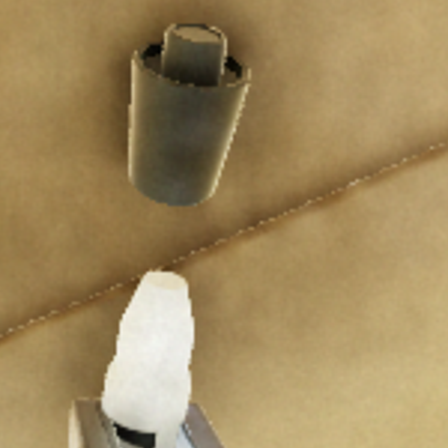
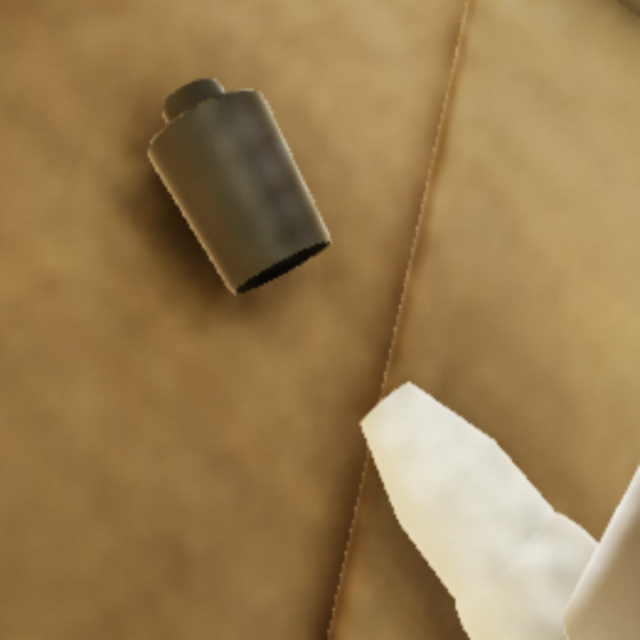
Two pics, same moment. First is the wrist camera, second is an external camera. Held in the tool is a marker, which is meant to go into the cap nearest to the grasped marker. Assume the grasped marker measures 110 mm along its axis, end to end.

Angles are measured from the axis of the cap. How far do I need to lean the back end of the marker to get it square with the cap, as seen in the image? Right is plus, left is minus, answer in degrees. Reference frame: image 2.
-10°

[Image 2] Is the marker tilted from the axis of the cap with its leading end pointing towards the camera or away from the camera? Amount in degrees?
11 degrees away

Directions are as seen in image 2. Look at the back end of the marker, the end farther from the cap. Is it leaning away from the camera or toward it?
Toward it

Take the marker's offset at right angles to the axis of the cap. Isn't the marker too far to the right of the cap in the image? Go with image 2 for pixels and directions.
Yes

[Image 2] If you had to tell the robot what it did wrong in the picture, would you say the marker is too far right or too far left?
I'd say it's too far right.

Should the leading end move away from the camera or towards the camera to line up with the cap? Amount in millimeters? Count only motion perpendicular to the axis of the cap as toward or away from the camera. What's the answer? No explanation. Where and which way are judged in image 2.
1.0 mm away
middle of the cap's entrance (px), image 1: (171, 180)
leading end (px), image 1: (164, 280)
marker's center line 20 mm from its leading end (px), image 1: (150, 371)
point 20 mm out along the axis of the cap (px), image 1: (154, 269)
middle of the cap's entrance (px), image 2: (281, 266)
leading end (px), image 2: (385, 404)
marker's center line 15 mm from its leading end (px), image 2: (480, 524)
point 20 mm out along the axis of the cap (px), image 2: (362, 415)
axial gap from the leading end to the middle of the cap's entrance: 20.0 mm
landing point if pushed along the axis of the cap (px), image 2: (302, 253)
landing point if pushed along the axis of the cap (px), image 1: (183, 190)

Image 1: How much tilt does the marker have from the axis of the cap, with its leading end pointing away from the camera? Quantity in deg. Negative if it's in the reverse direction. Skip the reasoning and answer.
15

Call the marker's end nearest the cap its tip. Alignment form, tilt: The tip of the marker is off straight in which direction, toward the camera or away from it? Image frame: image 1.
The tip is off straight by 15° away from the camera.
